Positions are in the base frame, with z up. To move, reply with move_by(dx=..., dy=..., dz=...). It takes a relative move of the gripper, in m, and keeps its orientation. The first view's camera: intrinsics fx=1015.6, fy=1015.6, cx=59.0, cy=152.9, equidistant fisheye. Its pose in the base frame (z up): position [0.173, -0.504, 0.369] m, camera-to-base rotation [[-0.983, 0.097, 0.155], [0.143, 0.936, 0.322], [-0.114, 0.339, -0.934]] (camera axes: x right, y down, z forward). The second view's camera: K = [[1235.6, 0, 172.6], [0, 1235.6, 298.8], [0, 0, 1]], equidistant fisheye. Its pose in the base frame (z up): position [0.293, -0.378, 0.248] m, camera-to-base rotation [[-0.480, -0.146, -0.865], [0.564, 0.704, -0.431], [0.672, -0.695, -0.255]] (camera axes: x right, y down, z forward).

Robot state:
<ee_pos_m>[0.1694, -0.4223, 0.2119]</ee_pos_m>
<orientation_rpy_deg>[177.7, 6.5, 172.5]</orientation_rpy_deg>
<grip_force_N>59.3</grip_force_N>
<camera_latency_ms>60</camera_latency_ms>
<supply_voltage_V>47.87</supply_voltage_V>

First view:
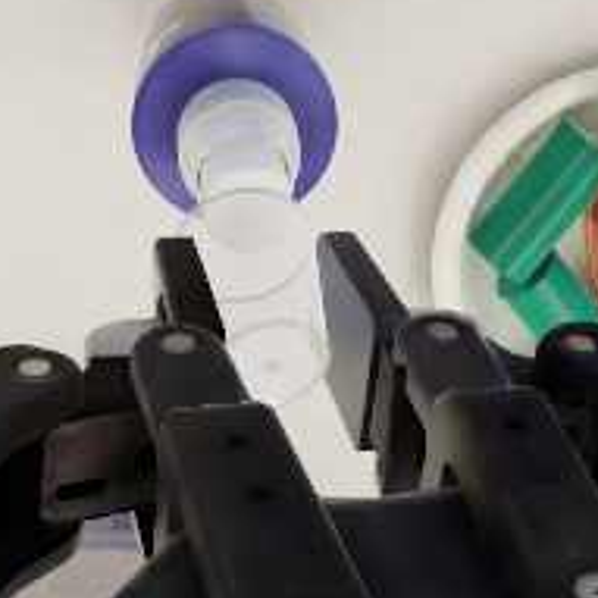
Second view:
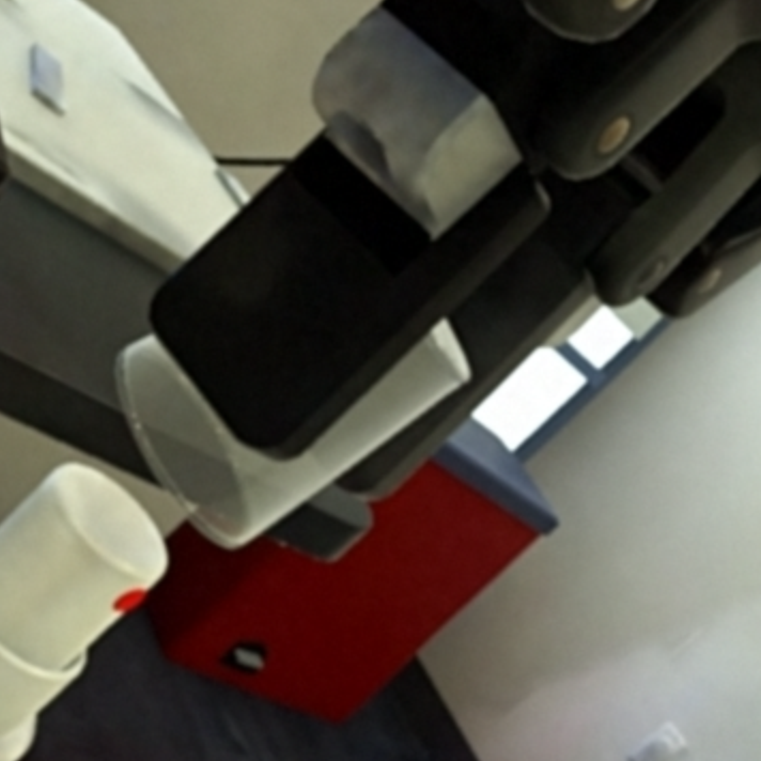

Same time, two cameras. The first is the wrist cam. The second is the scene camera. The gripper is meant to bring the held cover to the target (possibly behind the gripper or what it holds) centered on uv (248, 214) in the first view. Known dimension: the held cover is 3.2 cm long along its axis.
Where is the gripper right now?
[0.1694, -0.4223, 0.2119]
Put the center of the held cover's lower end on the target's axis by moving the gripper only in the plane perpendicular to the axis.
move_by(dx=-0.0018, dy=-0.0004, dz=0.0000)
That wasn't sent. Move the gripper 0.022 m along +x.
move_by(dx=0.0220, dy=0.0000, dz=0.0000)
